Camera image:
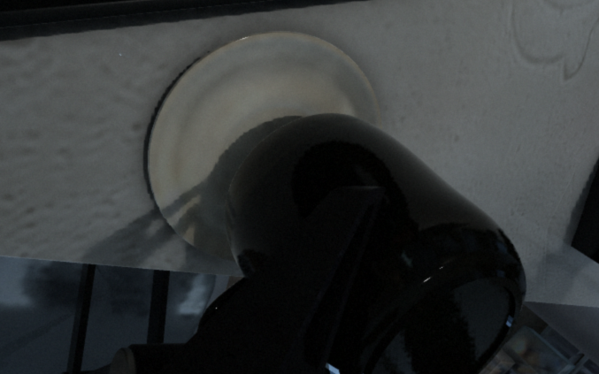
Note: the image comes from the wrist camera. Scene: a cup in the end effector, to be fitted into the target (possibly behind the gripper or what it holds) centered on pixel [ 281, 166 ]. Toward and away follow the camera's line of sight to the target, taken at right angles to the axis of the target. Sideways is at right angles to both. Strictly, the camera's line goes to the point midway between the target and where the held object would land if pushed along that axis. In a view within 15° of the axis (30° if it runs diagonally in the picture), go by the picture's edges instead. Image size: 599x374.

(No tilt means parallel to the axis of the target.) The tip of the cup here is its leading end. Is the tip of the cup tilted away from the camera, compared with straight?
Yes
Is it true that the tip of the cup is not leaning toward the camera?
Yes
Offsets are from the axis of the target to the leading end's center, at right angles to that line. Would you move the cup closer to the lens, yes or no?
Yes
